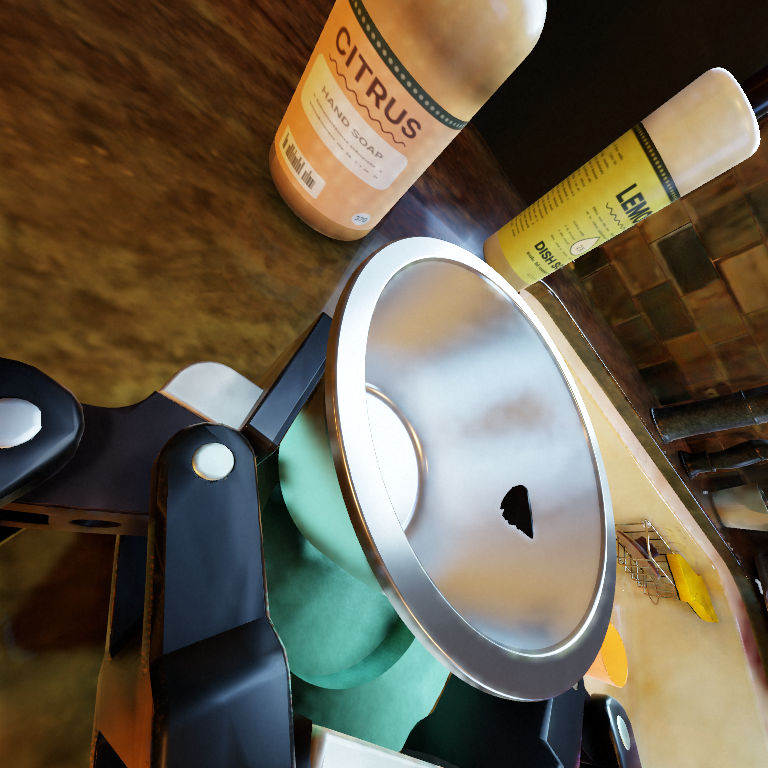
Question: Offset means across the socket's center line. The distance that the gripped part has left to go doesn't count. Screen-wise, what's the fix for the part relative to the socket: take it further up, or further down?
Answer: Take it further down on the screen.
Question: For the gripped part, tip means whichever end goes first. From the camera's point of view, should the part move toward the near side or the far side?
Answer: Toward the near side.
